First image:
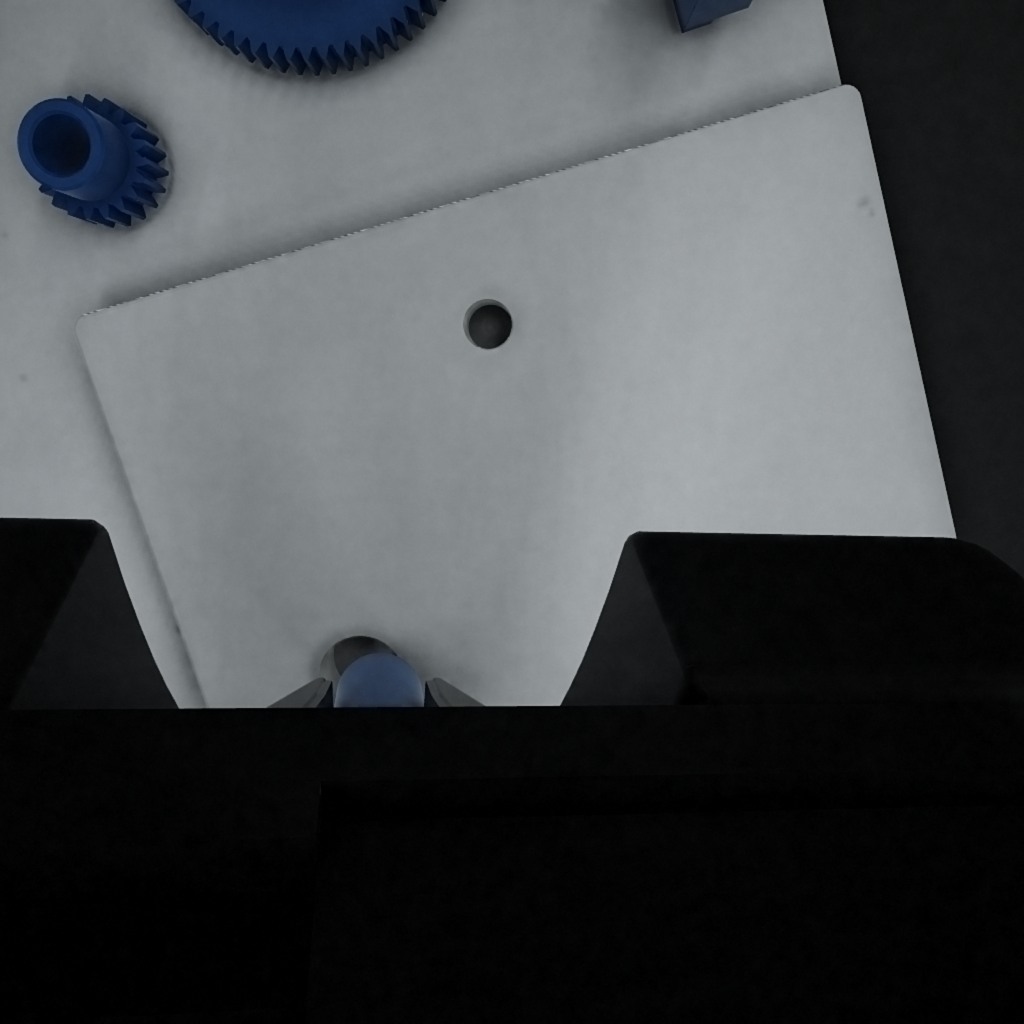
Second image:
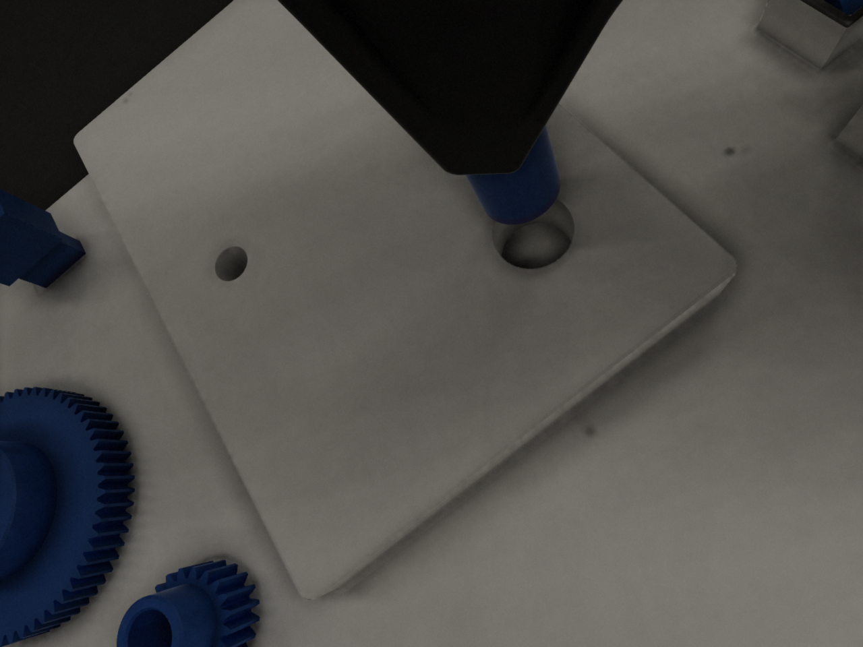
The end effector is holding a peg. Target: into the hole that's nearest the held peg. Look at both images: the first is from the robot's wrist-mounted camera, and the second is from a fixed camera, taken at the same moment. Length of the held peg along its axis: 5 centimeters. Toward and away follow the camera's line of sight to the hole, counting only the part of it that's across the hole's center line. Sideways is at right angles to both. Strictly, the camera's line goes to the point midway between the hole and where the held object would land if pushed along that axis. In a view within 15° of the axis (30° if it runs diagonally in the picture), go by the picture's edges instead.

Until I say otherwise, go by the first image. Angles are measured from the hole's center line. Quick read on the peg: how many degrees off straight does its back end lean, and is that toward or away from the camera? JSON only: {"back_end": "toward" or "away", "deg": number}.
{"back_end": "toward", "deg": 8}
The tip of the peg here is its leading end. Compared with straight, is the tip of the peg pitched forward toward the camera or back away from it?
The tip is pitched back away from the camera.
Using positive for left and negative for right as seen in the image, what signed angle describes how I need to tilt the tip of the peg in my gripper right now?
-5°
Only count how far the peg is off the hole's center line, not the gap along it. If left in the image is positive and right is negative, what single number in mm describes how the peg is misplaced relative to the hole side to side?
-5 mm
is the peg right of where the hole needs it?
yes
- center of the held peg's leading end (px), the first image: [379, 693]
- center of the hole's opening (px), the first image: [361, 677]
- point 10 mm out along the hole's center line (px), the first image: [351, 695]
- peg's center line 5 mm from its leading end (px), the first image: [379, 701]
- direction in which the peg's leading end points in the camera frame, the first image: [-0.13, -0.07, 0.99]
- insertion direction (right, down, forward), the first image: [0.02, -0.16, 0.99]
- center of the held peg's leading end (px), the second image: [520, 190]
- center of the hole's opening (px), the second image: [532, 230]
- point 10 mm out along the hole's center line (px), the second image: [528, 208]
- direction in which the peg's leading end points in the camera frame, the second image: [0.39, 0.36, 0.85]
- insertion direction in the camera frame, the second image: [0.26, 0.26, 0.93]
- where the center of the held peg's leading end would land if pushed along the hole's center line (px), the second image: [524, 210]
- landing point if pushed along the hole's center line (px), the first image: [386, 678]
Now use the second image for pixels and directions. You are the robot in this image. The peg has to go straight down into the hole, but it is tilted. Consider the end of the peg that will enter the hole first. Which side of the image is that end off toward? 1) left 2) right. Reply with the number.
2
